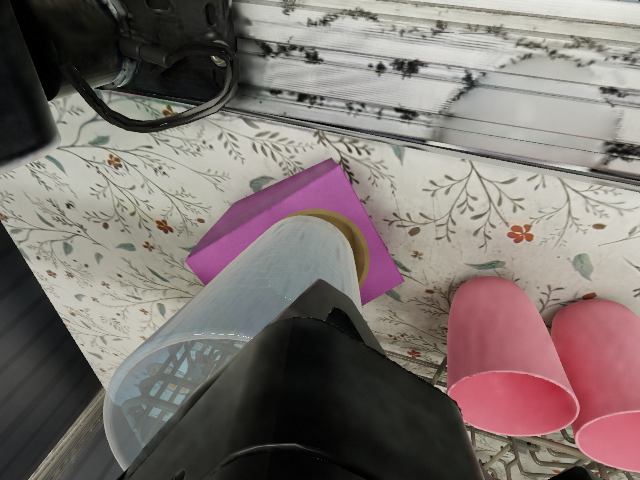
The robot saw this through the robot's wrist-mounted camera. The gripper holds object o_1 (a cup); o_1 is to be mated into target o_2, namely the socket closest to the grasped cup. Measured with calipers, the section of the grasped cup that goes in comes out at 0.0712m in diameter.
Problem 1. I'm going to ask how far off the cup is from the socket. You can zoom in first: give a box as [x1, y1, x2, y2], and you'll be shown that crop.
[140, 150, 370, 380]
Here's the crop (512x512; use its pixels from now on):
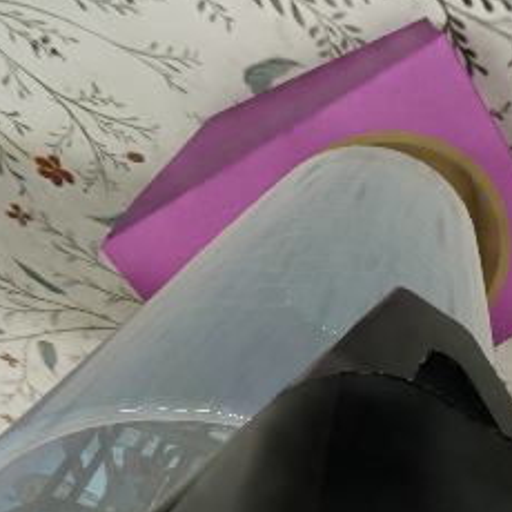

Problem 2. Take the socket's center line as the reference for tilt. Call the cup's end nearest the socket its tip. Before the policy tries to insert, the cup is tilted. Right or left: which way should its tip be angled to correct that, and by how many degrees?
Left, 13 degrees

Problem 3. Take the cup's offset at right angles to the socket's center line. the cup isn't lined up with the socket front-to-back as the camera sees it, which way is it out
forward, toward the camera

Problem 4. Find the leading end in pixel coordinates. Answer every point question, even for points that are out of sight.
[367, 248]

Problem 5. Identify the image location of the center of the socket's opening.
[388, 253]

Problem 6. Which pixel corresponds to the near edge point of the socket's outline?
[364, 145]

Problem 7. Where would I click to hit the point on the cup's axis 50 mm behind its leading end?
[338, 331]

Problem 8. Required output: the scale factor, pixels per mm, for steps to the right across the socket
3.1

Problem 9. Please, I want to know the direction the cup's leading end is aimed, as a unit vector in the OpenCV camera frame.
[0.10, -0.34, 0.93]

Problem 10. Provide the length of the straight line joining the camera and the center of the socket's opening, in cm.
23.8 cm

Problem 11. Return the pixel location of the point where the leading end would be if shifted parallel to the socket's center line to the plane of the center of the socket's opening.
[366, 239]
